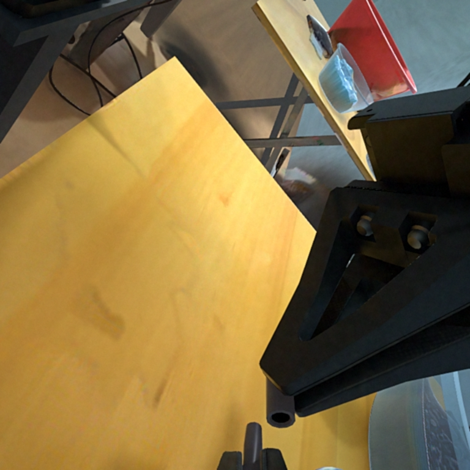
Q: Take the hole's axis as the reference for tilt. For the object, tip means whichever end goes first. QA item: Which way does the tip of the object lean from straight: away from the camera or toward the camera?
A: The tip leans 6.0° away from the camera.

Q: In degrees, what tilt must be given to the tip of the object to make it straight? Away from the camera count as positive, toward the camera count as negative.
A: -6.0°

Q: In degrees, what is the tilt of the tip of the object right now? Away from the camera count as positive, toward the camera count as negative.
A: +6.0°

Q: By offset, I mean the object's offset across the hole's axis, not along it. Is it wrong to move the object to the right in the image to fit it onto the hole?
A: No
